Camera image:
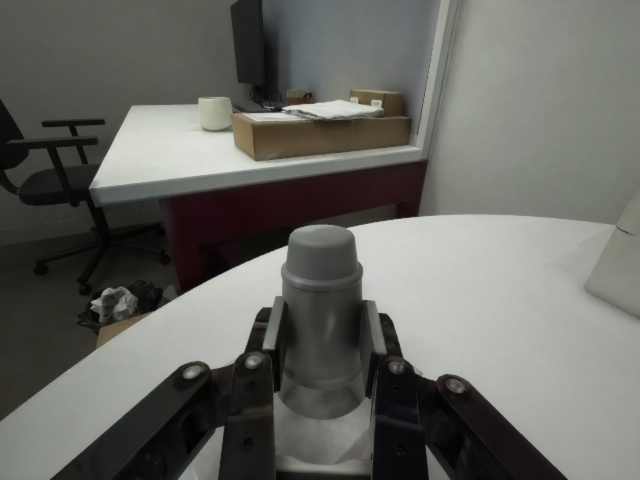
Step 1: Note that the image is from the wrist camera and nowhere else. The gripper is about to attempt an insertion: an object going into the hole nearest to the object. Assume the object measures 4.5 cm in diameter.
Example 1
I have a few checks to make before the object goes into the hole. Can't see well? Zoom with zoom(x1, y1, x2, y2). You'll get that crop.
zoom(120, 130, 460, 470)
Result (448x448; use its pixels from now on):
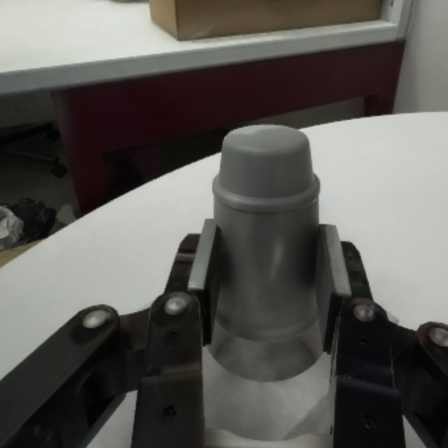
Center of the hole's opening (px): (265, 318)
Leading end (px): (266, 299)
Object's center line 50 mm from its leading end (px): (267, 183)
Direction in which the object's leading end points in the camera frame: [-0.01, 0.94, 0.33]
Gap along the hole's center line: 5.5 mm
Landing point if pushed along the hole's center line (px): (265, 309)
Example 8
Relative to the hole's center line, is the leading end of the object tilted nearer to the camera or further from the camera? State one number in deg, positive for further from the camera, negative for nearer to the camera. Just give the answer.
-9
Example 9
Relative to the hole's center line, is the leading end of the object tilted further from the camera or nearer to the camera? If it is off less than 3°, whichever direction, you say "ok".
Nearer
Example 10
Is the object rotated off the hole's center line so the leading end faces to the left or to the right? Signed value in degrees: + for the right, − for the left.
+1
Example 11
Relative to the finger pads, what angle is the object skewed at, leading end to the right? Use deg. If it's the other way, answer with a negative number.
+2
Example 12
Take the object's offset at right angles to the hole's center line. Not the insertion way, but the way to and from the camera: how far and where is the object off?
4.2 mm too far from the camera
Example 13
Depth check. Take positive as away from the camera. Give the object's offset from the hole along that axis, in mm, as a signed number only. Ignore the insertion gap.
+4.2
